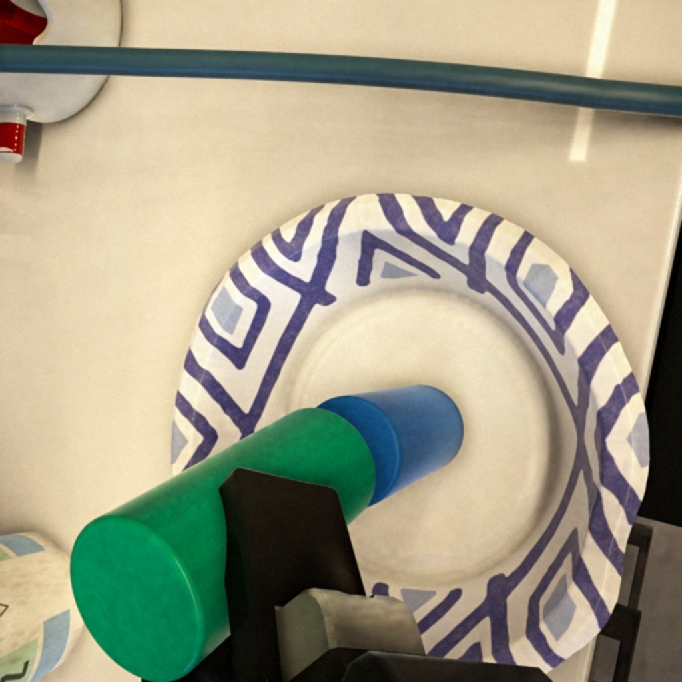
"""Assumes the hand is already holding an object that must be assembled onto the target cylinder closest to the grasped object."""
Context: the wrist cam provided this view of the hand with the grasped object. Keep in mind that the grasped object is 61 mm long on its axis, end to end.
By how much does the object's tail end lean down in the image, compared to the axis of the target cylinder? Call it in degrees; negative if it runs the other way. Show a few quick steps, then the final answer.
Leading end at x=322, y=465
50 mm back along its center line: x=176, y=569
If it were straight, that would be at x=186, y=508
The difference has a component of 55.4 px down in the image
At about 6.05 px/mm, that's 55.4 / 6.05 = 9.2 mm
Its tail end leans asin(9.2 / 50) = 11° that way, so its leading end points up in the image
Answer: 11

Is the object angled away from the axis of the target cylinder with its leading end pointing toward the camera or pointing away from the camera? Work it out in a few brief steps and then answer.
Leading end at x=322, y=465
50 mm back along its center line: x=176, y=569
If it were straight, that would be at x=186, y=508
The difference has a component of 31.2 px away from the camera
At about 4.71 px/mm, that's 31.2 / 4.71 = 6.6 mm
Its tail end leans asin(6.6 / 50) = 8° that way, so its leading end points toward the camera
Answer: toward

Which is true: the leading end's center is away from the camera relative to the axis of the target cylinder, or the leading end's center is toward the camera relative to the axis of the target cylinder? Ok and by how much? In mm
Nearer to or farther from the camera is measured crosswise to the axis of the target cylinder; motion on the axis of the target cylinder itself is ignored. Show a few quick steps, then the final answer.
Leading end at x=322, y=465, target cylinder at x=346, y=452
Gap along the axis ≈ 17.7 mm
Pushed straight on, it lands at x=353, y=454
Its miss has a component of 6.4 px toward the camera
Scale that way ≈ 3.52 px/mm
Offset = 6.4 / 3.52 = 1.8 mm
Answer: toward, 1.8 mm
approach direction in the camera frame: [0.43, 0.01, 0.90]
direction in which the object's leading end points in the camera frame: [0.47, -0.20, 0.86]
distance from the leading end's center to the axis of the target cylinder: 2.1 mm
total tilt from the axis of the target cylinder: 13°
